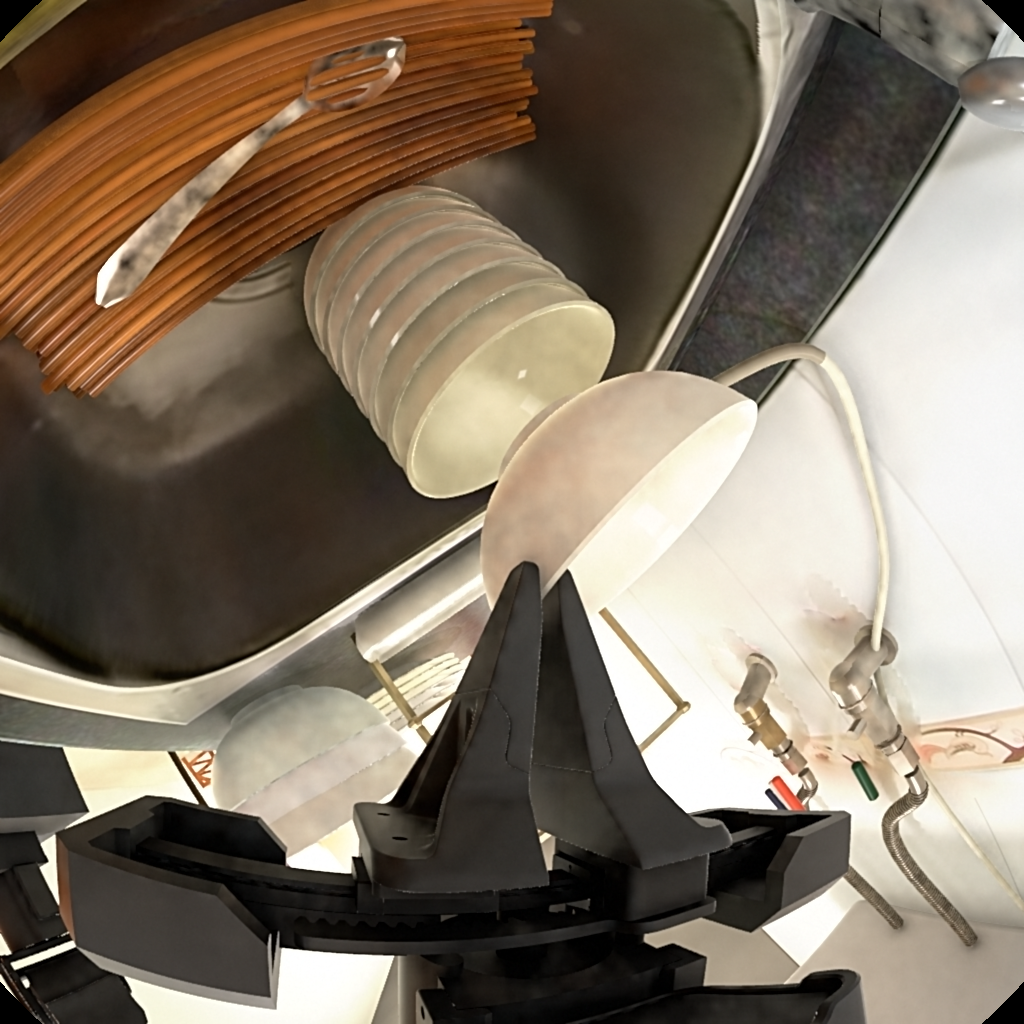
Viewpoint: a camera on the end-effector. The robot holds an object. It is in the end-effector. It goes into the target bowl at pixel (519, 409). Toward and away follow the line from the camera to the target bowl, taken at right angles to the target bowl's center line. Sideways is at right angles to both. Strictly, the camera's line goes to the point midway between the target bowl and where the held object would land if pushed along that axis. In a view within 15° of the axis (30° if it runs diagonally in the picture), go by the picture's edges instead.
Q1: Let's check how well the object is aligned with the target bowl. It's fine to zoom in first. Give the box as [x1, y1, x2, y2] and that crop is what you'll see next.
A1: [190, 130, 760, 700]
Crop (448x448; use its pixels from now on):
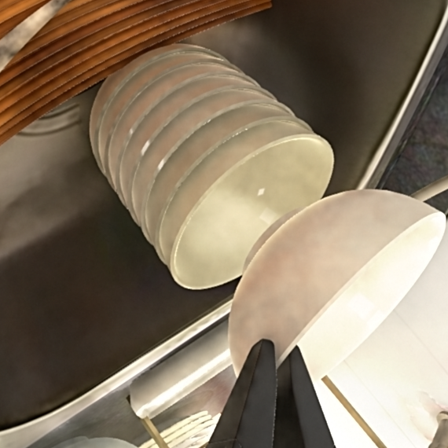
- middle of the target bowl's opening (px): [259, 219]
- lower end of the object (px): [282, 248]
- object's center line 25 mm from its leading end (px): [319, 283]
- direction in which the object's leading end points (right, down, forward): [-0.63, -0.67, 0.39]
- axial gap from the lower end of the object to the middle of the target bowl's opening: 30.7 mm
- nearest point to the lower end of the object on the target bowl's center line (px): [294, 257]
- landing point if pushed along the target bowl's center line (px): [243, 207]
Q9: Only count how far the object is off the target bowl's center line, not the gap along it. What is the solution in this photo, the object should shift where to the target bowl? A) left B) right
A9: B
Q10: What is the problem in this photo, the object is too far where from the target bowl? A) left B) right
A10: A
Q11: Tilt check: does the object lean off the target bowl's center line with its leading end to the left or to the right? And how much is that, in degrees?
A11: left, 4°
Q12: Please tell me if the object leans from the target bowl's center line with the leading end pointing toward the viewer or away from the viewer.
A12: away
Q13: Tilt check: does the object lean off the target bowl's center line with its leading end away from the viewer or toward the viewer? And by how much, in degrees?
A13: away, 6°
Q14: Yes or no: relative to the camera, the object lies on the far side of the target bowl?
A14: No
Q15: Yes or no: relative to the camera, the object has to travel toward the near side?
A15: No
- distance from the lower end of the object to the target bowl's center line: 23.7 mm
